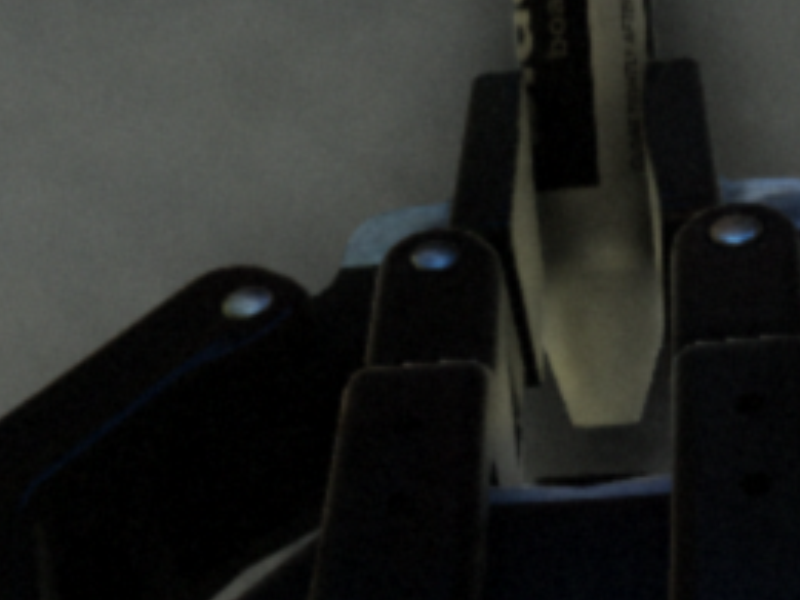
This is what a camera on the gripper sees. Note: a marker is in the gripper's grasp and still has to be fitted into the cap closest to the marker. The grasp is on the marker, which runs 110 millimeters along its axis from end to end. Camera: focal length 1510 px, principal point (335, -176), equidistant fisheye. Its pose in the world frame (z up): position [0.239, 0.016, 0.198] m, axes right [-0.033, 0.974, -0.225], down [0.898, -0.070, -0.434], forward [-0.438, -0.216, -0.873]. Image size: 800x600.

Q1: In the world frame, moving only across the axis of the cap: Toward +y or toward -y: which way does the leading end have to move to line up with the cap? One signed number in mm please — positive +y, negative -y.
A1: -2
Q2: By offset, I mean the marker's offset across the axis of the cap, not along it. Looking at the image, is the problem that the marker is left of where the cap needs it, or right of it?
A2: It's right of it.
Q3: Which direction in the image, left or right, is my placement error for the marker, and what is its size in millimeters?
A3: Right, 2 mm
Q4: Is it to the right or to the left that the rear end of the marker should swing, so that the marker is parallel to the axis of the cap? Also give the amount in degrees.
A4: 0°
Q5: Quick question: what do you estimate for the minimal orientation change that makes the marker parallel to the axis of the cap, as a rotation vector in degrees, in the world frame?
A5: [0, -8, 0]
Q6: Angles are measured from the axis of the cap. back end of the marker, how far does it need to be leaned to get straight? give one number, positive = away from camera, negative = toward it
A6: +8°
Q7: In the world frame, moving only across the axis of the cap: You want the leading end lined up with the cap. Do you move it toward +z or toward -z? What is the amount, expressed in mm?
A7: Hard to tell from this view: somewhere between 7 mm -z and 17 mm +z. I'd look again from closer, or from another side.
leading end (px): (606, 422)
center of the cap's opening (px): (592, 479)
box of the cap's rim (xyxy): [533, 475, 651, 482]
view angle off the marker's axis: 85°
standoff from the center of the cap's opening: 7 mm
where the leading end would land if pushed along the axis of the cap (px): (608, 477)
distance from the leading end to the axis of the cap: 3 mm
